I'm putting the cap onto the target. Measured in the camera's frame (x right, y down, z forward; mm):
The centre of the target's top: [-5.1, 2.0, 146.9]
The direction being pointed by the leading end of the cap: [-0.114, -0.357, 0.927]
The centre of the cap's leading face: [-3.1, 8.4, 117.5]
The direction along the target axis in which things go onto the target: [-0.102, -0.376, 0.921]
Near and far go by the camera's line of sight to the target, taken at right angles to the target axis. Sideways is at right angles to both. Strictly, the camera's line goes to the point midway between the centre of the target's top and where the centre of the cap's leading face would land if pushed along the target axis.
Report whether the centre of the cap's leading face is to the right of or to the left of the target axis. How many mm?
0 mm
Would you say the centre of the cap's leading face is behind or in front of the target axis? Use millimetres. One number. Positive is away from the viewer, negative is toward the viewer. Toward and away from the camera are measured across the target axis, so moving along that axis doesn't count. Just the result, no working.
-5
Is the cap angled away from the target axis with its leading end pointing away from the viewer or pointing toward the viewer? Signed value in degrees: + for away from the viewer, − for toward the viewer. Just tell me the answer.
1.0
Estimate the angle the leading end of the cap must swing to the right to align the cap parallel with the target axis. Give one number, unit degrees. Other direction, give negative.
0.8
